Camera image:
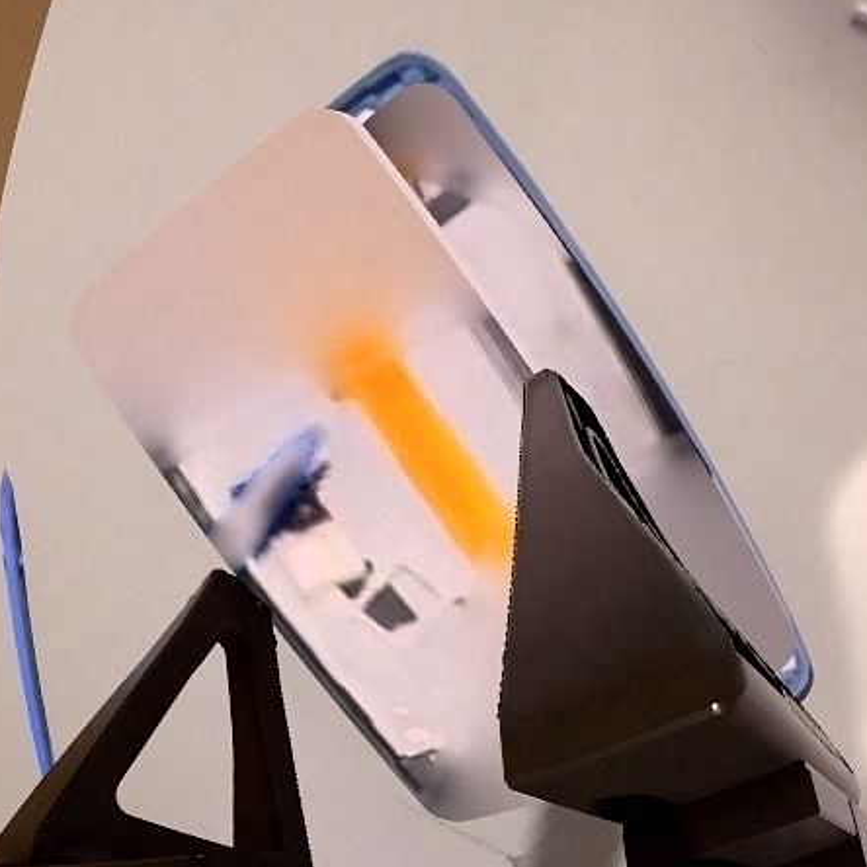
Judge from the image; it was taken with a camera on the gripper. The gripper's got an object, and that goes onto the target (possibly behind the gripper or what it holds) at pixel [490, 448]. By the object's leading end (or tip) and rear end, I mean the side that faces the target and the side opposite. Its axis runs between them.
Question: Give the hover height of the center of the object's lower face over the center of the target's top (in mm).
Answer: 14.7 mm
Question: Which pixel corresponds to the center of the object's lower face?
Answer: (400, 513)
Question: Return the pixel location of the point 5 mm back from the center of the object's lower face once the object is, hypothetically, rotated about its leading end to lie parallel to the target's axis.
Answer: (390, 521)
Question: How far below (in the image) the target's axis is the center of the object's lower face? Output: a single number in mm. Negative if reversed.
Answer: +11.2
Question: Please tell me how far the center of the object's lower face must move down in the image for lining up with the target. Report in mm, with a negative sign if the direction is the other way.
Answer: -11.2
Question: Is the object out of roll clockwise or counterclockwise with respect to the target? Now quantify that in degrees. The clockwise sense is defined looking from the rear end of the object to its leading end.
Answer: counterclockwise, 1°
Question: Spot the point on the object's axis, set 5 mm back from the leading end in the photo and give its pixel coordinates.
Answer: (392, 524)
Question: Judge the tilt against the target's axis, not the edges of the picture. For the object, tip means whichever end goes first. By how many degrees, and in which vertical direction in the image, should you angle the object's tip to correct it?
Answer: 8° down
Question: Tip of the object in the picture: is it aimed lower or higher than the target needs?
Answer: higher
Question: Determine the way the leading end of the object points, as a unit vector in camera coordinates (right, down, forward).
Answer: [0.36, -0.29, 0.89]
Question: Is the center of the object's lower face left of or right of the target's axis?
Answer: left
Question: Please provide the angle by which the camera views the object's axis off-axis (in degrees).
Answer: 32°
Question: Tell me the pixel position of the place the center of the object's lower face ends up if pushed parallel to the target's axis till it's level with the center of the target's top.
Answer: (425, 493)
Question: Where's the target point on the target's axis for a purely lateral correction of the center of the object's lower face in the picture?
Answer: (471, 465)
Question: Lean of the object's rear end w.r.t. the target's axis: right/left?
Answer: right
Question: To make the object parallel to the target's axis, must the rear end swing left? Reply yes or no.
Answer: yes
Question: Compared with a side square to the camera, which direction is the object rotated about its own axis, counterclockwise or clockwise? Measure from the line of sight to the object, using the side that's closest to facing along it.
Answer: clockwise
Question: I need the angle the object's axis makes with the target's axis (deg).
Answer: 9°
